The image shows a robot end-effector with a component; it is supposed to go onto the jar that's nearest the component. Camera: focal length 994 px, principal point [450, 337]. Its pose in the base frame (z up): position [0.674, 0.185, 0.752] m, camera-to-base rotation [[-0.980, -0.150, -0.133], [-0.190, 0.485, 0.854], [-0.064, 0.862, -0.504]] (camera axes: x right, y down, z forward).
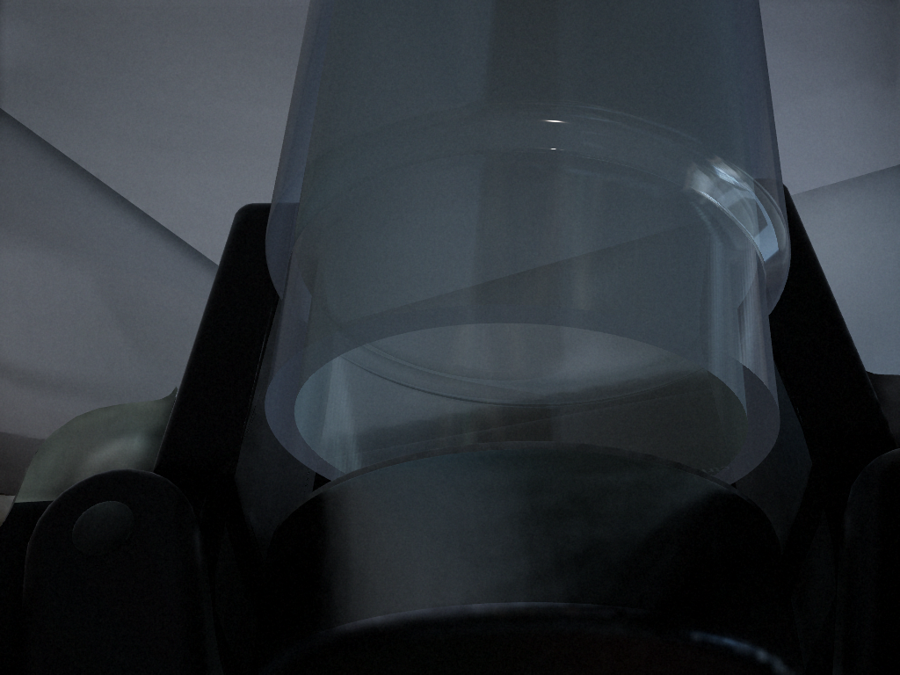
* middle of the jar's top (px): [516, 438]
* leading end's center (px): [520, 567]
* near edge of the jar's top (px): [519, 302]
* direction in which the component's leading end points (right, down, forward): [0.01, -0.80, 0.60]
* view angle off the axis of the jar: 65°
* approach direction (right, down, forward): [0.06, -0.86, 0.50]
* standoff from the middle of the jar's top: 4.5 mm
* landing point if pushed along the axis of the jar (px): [521, 519]
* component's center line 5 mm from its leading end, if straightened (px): [518, 624]
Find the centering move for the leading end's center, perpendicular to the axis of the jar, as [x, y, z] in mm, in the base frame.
[4.8, -16.9, 0.0]
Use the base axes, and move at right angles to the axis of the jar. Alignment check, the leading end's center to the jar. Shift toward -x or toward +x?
+x
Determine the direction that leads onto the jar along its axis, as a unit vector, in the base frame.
[0.00, 0.00, -1.00]
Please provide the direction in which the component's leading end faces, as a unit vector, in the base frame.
[0.03, 0.12, -0.99]
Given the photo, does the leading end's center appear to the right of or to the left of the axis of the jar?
right
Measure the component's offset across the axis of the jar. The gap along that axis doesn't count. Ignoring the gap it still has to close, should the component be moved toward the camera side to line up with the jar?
Yes
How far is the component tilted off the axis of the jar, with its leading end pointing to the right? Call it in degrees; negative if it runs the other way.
-3
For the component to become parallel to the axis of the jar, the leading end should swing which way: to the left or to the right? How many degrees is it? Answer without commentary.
3° right
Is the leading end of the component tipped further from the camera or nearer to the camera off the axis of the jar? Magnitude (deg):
6° further
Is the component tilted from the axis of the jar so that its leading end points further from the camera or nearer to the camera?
further
